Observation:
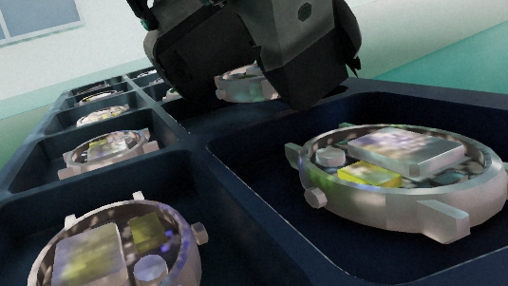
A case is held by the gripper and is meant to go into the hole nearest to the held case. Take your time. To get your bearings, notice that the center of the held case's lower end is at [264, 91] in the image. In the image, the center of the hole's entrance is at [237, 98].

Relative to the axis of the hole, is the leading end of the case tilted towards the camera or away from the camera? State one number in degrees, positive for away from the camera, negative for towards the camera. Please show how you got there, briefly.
Leading end at [264, 91]
10 mm back along its center line: [260, 68]
If it were straight, that would be at [261, 68]
The difference has a component of 0.1 px away from the camera
At about 0.47 px/mm, that's 0.1 / 0.47 = 0.2 mm
Its tail end leans asin(0.2 / 10) = 1° that way, so its leading end points towards the camera
Answer: -1
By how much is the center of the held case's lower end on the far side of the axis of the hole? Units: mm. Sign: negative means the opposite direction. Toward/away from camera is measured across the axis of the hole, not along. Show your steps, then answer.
Leading end at [264, 91], hole at [237, 98]
Gap along the axis ≈ 2.6 mm
Pushed straight in, it lands at [265, 96]
Its miss has a component of 3.2 px towards the camera
Scale that way ≈ 0.62 px/mm
Offset = 3.2 / 0.62 = 5.2 mm
Answer: -5.2
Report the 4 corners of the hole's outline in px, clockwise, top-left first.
[158, 104], [262, 74], [355, 88], [195, 137]
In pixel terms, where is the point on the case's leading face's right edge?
[312, 82]
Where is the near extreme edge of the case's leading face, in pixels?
[268, 102]
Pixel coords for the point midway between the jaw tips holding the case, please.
[272, 89]
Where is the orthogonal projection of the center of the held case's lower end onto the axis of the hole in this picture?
[236, 92]
